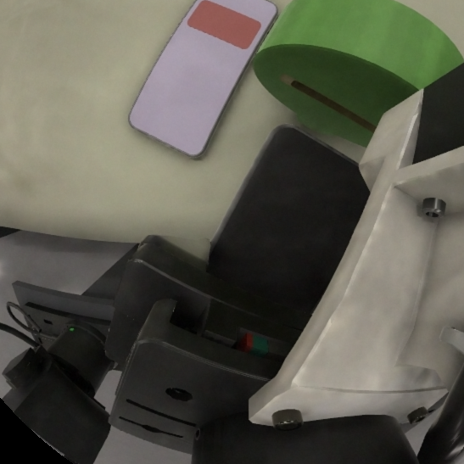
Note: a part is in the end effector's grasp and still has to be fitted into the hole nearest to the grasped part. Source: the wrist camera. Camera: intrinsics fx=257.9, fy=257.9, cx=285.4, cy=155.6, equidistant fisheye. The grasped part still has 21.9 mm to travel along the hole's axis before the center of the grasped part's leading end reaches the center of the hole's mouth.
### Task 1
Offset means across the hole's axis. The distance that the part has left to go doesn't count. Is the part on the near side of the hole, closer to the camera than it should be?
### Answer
No
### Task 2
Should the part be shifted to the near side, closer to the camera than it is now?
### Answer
Yes
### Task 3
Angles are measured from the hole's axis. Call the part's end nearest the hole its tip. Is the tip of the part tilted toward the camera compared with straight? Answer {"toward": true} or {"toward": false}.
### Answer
{"toward": false}
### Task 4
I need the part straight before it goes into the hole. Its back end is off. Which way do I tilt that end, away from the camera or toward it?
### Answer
Away from the camera.
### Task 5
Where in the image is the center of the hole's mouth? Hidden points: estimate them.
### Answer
(349, 114)
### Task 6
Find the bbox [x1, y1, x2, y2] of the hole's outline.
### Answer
[289, 79, 403, 144]
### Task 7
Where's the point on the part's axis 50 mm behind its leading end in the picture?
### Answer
(294, 226)
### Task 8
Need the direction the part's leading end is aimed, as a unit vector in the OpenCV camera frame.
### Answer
[0.47, -0.87, 0.12]
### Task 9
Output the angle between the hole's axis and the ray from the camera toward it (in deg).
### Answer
71 degrees
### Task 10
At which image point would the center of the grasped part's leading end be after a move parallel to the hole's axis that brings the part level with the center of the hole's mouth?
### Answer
(349, 117)
